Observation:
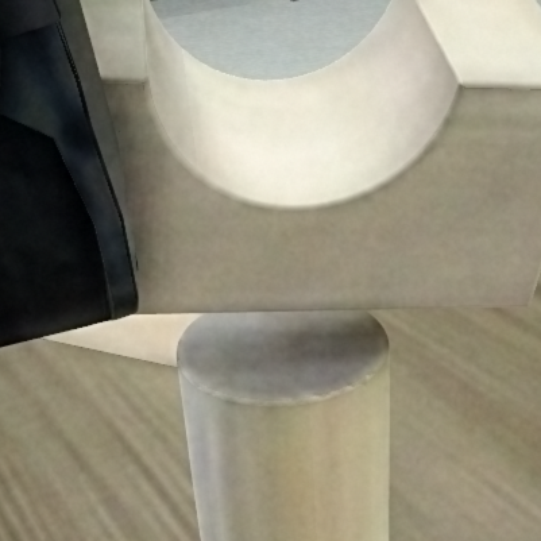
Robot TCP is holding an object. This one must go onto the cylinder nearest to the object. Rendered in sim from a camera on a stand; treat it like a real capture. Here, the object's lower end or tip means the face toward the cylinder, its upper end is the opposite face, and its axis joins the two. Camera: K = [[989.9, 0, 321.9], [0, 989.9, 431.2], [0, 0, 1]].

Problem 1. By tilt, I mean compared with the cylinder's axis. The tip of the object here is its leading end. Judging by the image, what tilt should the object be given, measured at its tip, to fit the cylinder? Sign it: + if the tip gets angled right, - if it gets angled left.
8°
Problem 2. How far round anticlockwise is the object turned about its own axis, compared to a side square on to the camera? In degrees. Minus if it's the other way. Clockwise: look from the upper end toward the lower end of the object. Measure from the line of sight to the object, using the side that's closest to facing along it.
10
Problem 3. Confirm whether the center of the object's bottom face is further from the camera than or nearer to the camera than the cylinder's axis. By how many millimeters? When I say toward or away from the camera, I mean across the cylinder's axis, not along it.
nearer, 1 mm
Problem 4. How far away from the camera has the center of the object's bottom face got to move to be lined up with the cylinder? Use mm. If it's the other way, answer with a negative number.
1
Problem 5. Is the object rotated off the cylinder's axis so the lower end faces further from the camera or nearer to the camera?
further
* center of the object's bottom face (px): (271, 241)
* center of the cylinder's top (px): (281, 338)
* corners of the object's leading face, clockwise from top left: (28, 178), (472, 180), (531, 307), (16, 318)
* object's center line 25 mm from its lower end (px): (286, 53)
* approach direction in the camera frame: [0.05, 0.81, 0.58]
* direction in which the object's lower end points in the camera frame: [-0.10, 0.69, 0.71]
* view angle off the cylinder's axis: 60°
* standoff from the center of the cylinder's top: 15 mm
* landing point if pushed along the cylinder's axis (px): (280, 341)
